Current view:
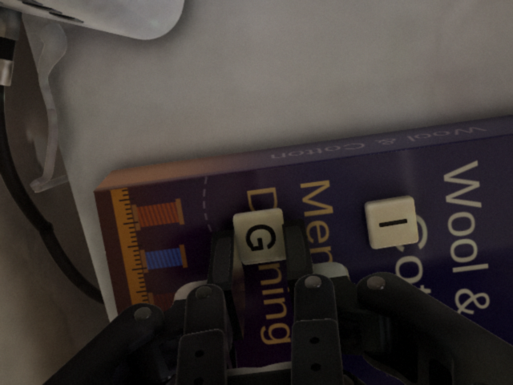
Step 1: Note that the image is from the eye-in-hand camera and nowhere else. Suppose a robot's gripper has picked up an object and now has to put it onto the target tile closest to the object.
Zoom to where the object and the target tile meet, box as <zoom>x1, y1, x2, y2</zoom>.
<zoom>200, 170, 330, 300</zoom>
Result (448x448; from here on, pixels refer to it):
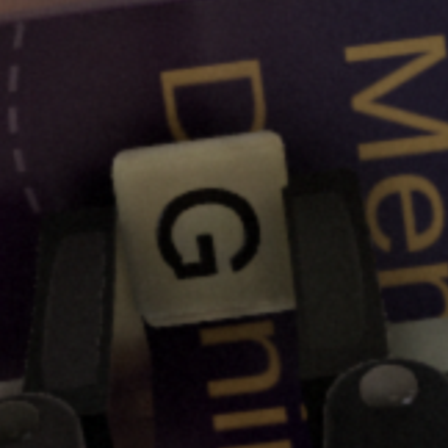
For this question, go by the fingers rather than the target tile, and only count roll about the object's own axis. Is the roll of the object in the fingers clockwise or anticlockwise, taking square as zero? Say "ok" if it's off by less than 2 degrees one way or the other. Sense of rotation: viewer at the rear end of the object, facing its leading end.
ok
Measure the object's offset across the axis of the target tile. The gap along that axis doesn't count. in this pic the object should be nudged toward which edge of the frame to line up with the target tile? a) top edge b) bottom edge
b
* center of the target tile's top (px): (212, 242)
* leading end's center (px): (208, 219)
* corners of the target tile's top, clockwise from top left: (118, 174), (282, 151), (305, 310), (143, 332)
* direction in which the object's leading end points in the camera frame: [0.02, -0.26, 0.97]
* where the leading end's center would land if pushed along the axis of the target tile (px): (209, 207)
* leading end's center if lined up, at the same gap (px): (211, 255)
